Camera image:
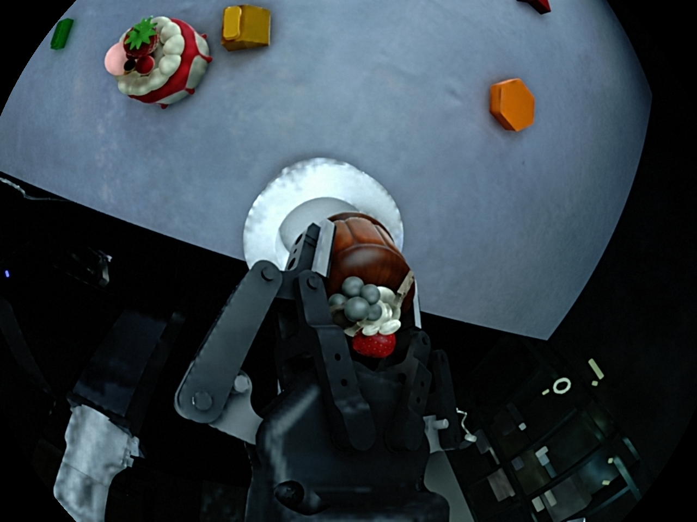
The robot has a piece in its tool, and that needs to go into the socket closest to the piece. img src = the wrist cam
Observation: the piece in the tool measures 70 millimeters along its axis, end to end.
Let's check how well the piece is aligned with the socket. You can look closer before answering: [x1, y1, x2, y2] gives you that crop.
[260, 130, 480, 350]
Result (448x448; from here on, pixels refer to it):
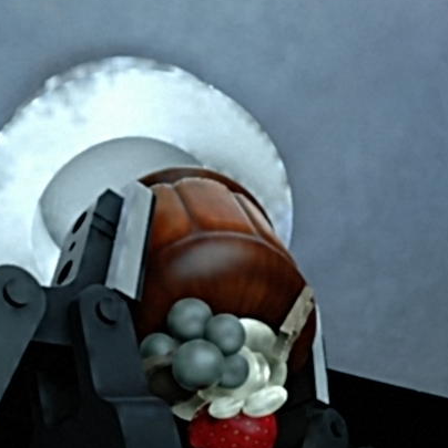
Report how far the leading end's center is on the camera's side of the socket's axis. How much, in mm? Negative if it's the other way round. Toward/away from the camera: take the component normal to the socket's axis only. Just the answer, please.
-9.6
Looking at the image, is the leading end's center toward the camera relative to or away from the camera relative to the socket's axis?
Away
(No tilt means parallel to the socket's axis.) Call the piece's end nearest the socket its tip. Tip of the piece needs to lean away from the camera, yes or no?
No
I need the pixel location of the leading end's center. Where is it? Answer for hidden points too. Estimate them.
x=180, y=264
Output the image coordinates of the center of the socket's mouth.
x=133, y=238
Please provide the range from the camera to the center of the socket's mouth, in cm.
16.9 cm
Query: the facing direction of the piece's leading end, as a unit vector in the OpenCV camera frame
[-0.22, -0.41, 0.89]
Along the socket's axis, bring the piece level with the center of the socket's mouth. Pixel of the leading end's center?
x=176, y=253
